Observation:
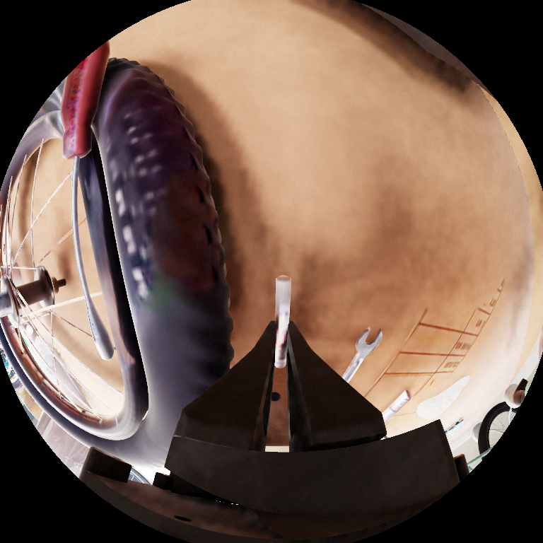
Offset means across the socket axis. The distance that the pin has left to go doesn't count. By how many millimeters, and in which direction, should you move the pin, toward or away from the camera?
9 mm toward the camera
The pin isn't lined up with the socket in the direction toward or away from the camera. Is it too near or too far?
Too far
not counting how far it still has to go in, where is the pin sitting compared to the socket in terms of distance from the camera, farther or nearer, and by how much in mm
farther, 9 mm
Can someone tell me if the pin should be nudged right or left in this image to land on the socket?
It should be nudged left.
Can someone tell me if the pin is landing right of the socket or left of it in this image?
It's landing right of it.
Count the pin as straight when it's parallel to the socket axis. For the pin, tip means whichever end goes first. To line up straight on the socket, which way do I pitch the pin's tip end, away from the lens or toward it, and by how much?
Toward the lens, 6°
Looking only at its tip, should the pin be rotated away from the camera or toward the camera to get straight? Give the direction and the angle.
Toward the camera, 6°
